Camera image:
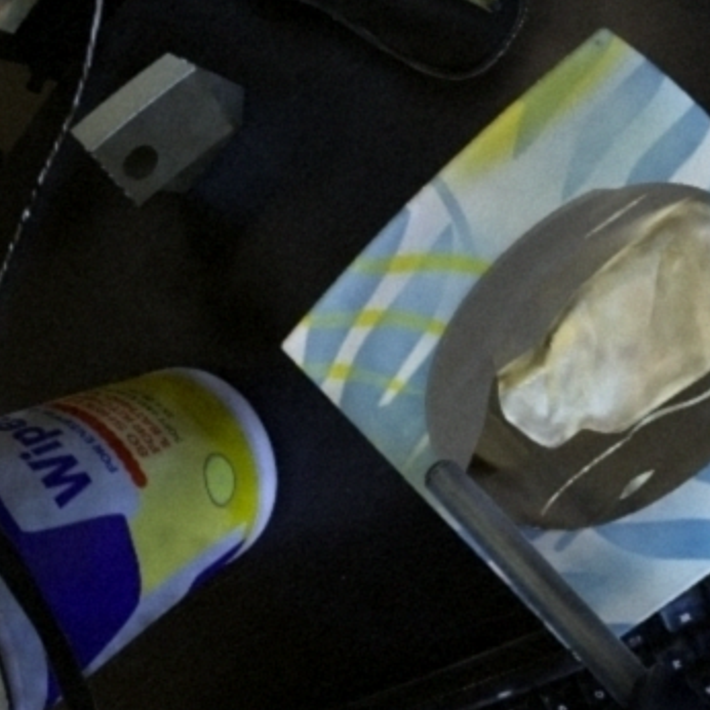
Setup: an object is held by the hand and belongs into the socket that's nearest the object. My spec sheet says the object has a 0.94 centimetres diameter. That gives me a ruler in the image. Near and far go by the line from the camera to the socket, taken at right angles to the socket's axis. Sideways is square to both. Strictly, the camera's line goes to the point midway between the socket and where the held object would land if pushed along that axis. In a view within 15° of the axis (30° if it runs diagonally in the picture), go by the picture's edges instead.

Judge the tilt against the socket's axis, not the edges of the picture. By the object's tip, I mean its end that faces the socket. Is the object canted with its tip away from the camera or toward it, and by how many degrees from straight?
Tip away from the camera, 1.6°
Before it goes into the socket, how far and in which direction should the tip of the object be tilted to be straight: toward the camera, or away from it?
1.6° toward the camera
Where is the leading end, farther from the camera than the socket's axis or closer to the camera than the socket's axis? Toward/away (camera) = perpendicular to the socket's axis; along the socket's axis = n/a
farther
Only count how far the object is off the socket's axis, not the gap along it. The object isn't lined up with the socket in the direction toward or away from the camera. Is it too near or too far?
Too far
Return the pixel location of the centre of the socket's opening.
[140, 162]
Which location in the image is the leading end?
[433, 468]
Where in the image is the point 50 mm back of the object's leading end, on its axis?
[580, 628]
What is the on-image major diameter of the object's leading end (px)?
35 px
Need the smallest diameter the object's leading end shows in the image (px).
13 px
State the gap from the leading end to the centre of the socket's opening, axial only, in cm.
17.43 cm
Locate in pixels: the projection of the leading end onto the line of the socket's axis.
[437, 457]
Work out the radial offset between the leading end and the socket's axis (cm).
0.40 cm
